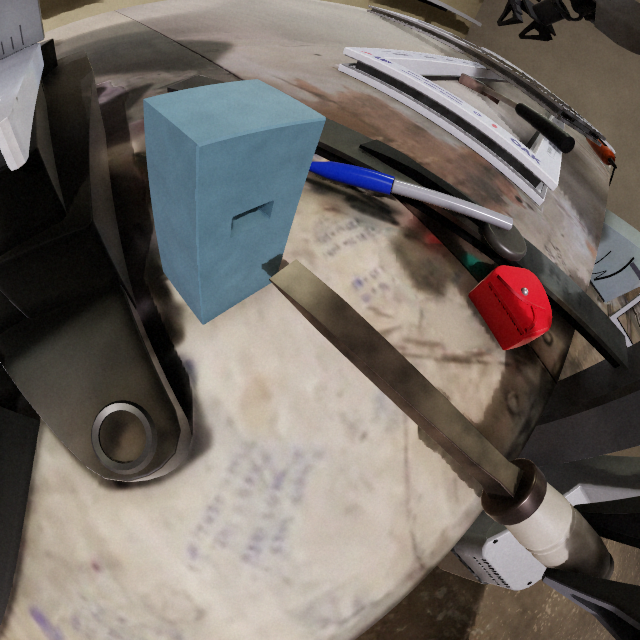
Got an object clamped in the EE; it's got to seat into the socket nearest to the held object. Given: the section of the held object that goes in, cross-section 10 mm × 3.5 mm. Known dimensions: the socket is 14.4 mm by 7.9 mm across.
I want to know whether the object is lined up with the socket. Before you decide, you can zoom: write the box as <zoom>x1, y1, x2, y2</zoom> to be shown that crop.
<zoom>180, 150, 390, 360</zoom>
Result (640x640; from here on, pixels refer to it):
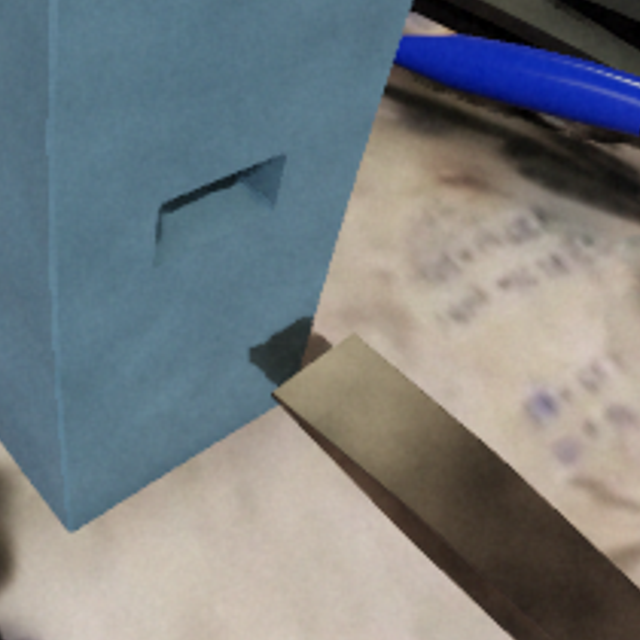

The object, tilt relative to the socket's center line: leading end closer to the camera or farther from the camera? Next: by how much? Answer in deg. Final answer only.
6° closer

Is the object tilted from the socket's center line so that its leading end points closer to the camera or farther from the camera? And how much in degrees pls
6° closer

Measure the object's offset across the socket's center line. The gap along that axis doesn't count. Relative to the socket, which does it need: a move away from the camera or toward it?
away

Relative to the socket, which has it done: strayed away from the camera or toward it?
toward

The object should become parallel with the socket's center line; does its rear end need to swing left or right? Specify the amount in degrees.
2° left

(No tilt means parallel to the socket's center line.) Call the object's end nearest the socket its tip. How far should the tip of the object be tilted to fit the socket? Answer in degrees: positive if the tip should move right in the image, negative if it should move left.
+2°

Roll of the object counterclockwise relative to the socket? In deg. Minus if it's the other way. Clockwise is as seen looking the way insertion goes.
1

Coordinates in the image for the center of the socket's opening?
[220, 208]

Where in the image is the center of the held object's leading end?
[313, 363]

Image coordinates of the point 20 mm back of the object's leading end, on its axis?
[488, 528]

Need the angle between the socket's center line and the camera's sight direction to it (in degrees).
57

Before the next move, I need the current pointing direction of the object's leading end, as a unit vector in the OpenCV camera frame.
[-0.72, -0.69, 0.08]

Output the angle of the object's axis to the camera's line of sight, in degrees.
74

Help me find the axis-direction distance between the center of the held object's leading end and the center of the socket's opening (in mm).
18.0

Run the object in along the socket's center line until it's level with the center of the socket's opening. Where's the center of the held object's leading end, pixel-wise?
[186, 234]

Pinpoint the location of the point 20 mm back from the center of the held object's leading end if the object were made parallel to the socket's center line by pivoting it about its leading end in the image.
[479, 534]
